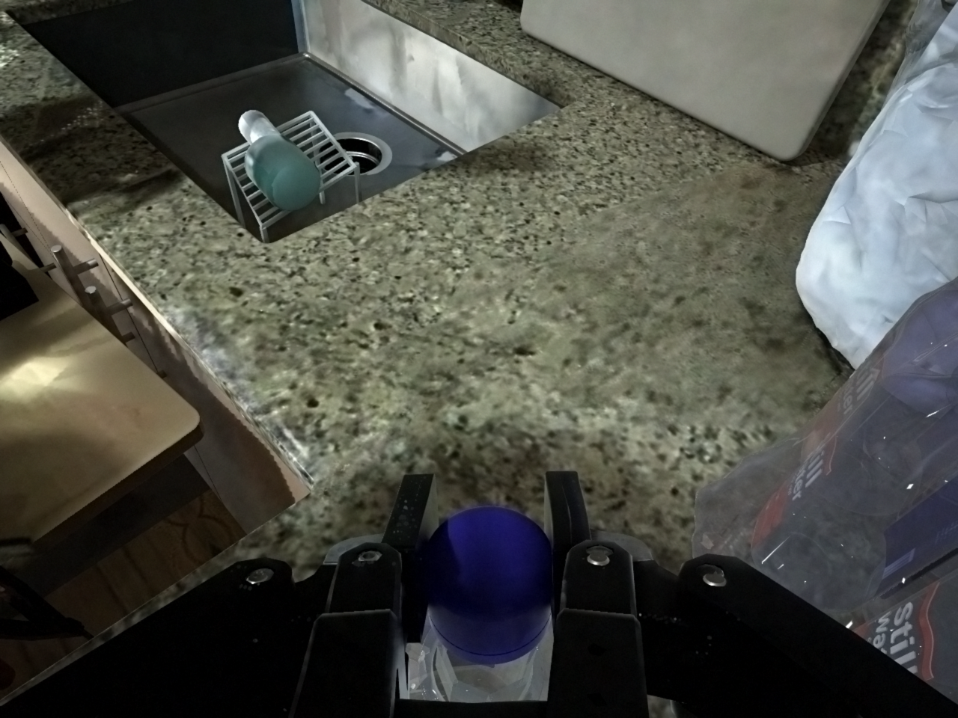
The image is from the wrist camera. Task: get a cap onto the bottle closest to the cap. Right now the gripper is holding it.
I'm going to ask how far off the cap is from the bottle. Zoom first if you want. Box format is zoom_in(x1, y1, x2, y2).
zoom_in(370, 468, 620, 718)
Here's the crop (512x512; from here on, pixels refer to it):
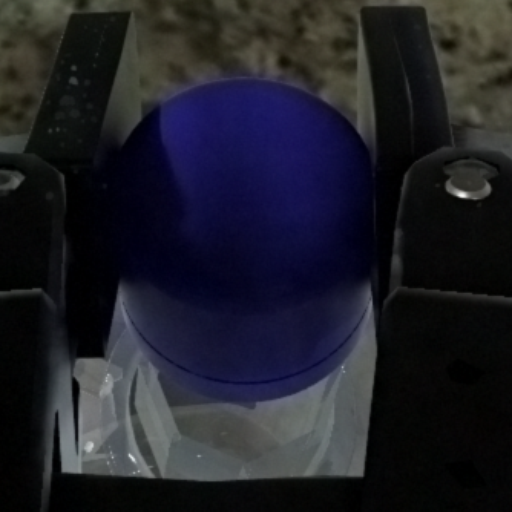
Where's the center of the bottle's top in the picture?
(242, 361)
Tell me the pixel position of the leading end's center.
(246, 280)
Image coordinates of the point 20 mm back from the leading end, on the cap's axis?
(243, 172)
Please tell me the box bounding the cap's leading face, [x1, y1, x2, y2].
[120, 174, 372, 404]
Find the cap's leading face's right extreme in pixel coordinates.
(371, 310)
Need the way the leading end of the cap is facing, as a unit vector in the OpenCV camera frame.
[0.02, 0.81, 0.59]
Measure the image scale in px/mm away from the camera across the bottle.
9.0
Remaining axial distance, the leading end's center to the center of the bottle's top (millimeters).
5.6 mm
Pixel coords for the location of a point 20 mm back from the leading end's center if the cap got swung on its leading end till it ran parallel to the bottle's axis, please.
(264, 214)
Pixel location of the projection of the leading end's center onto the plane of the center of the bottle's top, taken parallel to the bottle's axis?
(241, 296)
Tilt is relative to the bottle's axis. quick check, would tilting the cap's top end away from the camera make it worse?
yes
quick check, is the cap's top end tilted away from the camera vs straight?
yes
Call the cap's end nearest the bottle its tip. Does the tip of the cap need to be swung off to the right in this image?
No.
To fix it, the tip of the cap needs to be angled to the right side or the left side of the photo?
It needs to be angled to the left side.
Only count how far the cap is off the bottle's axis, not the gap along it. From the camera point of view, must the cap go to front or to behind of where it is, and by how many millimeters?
To front, 7.0 mm
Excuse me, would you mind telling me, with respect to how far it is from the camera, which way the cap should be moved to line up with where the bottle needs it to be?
Nearer the camera
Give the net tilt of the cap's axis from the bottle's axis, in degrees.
15°
